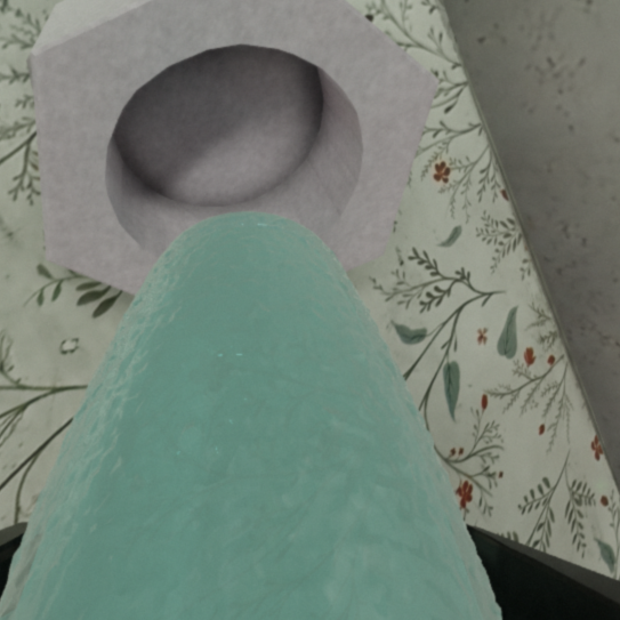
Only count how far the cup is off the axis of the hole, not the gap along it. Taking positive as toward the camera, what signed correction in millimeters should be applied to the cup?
+31.9 mm

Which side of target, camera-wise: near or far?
Far.

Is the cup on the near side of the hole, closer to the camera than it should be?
No

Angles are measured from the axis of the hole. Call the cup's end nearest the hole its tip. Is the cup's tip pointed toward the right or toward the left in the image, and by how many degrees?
Toward the right, 10.2°

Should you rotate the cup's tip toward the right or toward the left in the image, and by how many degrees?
Toward the left, 10.2°

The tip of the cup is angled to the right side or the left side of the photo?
It is angled to the right side.
